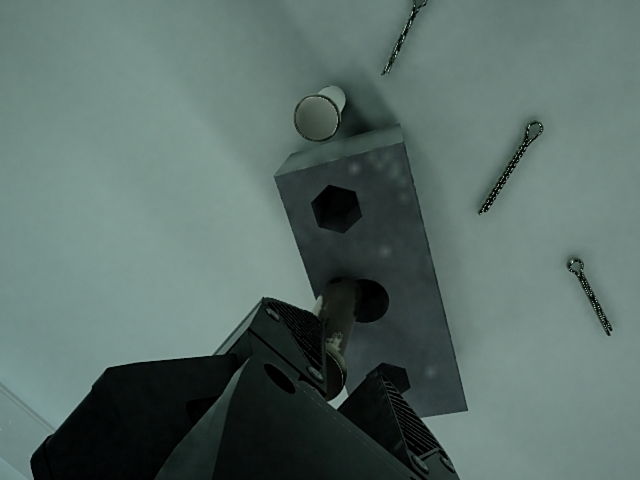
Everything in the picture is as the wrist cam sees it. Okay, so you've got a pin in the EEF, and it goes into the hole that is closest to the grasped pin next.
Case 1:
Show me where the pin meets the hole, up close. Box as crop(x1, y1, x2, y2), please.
crop(270, 230, 420, 380)
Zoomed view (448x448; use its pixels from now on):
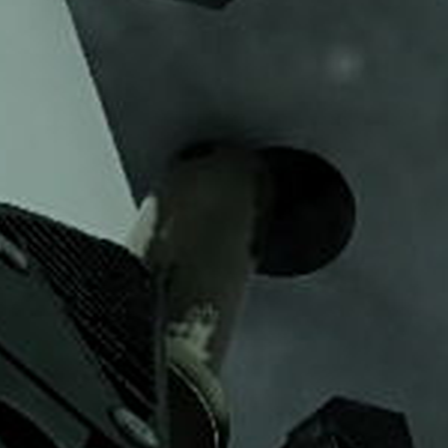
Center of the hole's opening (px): [280, 213]
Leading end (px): [216, 193]
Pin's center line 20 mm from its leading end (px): [191, 253]
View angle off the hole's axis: 29°
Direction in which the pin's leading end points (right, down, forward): [0.23, -0.34, 0.91]
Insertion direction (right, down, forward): [0.12, -0.38, 0.92]
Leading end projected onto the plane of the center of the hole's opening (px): [217, 188]
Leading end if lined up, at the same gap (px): [280, 218]
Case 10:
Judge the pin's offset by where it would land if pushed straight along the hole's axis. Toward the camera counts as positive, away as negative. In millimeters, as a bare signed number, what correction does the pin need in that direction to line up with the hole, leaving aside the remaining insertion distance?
-3
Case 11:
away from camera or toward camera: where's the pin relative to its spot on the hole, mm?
toward camera, 3 mm
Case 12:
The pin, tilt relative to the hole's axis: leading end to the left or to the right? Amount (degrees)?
7° right
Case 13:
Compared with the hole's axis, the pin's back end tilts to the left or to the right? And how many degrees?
7° left
